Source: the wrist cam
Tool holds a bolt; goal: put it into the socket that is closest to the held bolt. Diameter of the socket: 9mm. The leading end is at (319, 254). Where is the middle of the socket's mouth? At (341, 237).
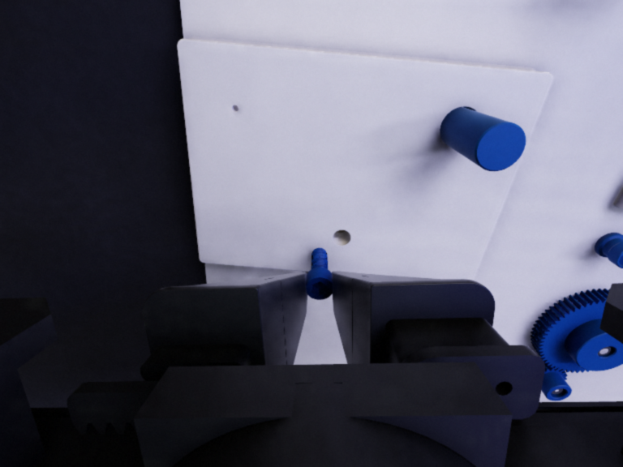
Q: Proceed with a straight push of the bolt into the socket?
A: Not yet. Move the bolt 11.8 mm right and 7.2 mm closer to the camera. Then slide it straight in.

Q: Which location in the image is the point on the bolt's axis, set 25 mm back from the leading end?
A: (319, 284)

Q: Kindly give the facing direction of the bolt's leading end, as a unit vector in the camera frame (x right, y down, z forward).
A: [0.02, -0.47, 0.88]

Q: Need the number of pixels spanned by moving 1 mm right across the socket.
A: 2.0

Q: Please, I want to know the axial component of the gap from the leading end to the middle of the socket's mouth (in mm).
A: 3.6 mm

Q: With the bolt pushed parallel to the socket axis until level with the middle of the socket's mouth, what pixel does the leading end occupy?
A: (319, 250)

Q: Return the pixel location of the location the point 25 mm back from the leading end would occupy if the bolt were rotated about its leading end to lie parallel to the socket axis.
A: (319, 284)

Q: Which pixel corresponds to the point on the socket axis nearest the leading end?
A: (342, 241)
